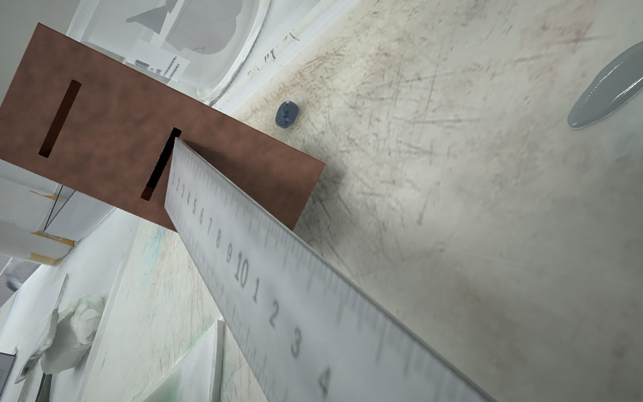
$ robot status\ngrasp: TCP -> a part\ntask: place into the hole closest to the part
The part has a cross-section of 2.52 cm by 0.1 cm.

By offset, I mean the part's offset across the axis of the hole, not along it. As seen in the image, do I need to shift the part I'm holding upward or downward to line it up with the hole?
upward
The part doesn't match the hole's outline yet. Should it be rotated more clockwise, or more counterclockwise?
It should be rotated more clockwise.
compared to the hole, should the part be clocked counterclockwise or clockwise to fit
clockwise
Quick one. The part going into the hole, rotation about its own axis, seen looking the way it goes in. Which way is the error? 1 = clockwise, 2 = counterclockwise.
2
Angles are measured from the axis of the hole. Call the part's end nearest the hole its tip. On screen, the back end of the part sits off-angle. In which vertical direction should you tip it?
Up
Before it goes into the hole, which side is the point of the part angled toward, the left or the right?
It's angled toward the left.
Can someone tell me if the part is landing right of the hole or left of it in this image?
It's landing right of it.
